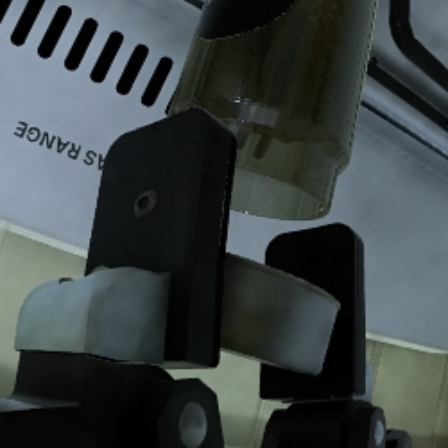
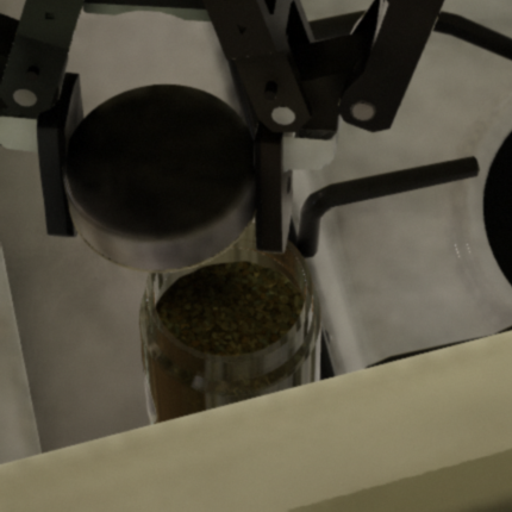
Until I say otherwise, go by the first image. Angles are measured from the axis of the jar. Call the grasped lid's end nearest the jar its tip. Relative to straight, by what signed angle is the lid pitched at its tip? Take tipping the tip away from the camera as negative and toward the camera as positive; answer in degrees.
-2.7°

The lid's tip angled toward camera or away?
away

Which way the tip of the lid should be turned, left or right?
It should be turned to the left.

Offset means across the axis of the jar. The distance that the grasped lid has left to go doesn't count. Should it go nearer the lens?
No
